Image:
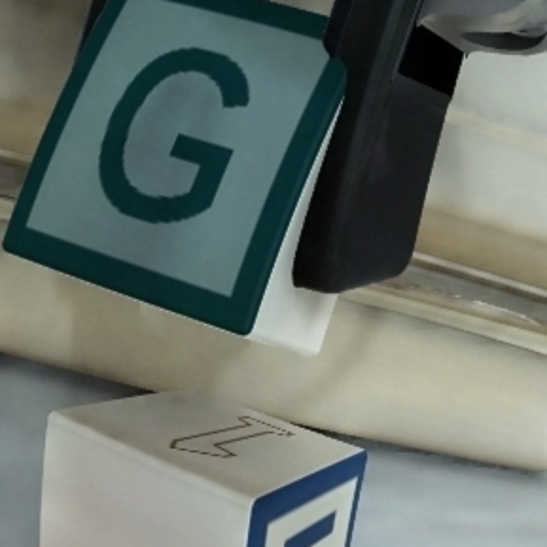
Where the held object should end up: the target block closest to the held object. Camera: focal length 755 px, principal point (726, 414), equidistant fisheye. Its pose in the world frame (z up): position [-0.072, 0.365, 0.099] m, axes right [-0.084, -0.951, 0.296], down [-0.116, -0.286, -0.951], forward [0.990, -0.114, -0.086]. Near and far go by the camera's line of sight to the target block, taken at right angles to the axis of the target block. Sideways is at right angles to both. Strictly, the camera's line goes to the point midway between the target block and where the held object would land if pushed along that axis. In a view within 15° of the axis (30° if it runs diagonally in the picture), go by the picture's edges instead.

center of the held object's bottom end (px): (170, 310)
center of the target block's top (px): (215, 431)
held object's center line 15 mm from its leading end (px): (218, 177)
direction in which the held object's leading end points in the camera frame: [-0.28, 0.96, -0.08]
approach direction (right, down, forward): [-0.30, 0.95, 0.09]
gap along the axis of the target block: 13 mm
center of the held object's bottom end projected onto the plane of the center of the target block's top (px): (149, 428)

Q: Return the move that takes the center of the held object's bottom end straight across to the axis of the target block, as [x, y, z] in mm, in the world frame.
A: [7.6, -4.5, 0.0]

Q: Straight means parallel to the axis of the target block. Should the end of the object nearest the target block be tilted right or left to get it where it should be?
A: right

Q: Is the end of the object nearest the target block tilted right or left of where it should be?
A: left

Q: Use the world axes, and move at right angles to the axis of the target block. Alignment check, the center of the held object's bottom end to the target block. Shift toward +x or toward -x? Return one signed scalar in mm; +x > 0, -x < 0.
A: +8

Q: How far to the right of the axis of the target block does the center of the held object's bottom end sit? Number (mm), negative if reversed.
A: -8

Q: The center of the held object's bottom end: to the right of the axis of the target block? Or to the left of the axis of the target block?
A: left

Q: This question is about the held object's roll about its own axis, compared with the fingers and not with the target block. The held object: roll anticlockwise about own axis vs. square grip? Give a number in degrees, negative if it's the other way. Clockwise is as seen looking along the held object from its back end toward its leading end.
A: +13.1

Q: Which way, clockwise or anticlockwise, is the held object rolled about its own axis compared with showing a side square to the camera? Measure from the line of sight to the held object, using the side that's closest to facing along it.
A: clockwise

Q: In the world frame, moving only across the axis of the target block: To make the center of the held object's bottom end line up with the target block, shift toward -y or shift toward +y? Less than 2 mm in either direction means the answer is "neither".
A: -y

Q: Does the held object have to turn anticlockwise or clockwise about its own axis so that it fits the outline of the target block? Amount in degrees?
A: 11.7° clockwise

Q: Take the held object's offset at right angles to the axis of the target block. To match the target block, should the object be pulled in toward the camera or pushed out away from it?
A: Pushed out

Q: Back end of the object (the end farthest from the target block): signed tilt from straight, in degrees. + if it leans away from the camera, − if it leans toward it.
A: 7.9°

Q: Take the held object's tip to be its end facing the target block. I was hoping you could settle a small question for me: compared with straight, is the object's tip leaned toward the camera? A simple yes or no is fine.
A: Yes

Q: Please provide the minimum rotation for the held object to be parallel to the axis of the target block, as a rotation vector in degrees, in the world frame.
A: [0, -10, 0]
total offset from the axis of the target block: 9 mm
